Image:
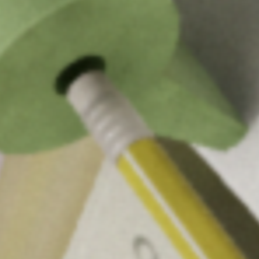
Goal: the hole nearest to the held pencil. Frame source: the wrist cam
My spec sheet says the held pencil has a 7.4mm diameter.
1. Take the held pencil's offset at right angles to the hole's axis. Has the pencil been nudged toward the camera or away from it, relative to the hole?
Away from it
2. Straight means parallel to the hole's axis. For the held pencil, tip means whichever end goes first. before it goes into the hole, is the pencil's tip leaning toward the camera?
no
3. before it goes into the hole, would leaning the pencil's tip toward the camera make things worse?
no
